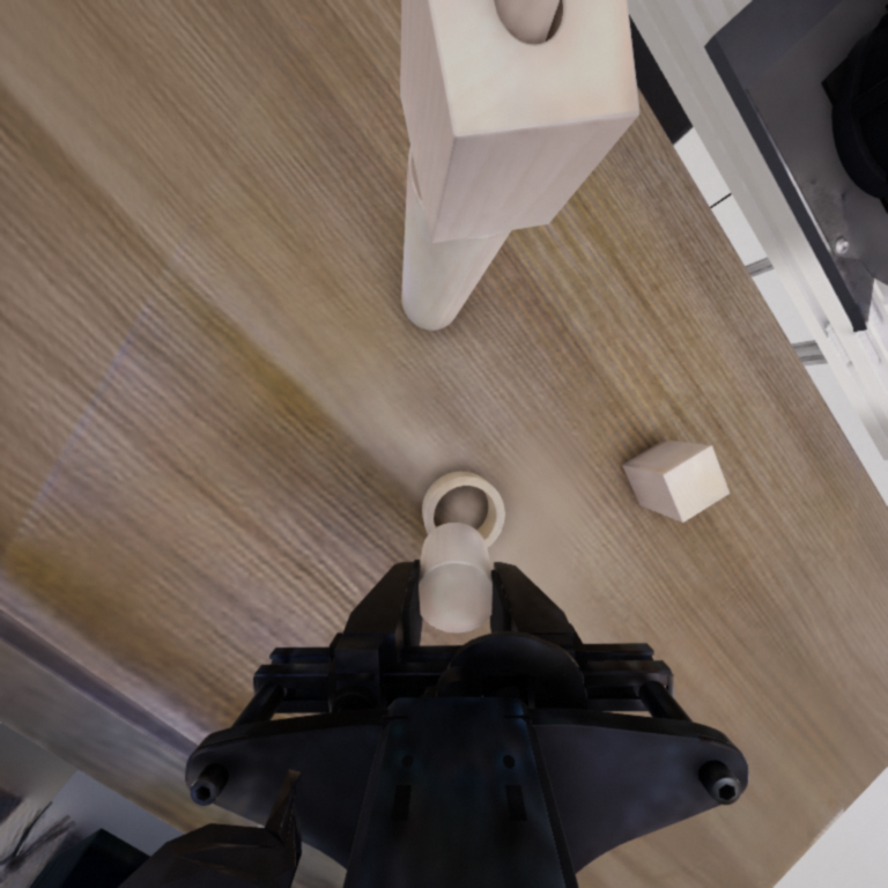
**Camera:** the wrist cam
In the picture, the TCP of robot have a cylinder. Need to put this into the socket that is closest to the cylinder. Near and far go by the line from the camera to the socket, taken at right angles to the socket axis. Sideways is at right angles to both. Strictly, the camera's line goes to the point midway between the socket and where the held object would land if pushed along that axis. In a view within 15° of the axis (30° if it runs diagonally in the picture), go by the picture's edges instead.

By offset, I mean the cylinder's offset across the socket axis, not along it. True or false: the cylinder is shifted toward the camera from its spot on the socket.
False

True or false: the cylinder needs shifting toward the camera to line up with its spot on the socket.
True

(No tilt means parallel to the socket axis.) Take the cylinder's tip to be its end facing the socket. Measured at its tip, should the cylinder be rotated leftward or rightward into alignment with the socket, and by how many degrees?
Leftward, 11°

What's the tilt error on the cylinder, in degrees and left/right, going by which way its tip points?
11° right

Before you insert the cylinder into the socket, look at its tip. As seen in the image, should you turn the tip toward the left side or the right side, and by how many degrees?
The left side, 11 degrees

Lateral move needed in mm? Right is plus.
12.3 mm

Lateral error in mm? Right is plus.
-12.3 mm

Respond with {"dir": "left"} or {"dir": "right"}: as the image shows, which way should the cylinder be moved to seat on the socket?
{"dir": "right"}
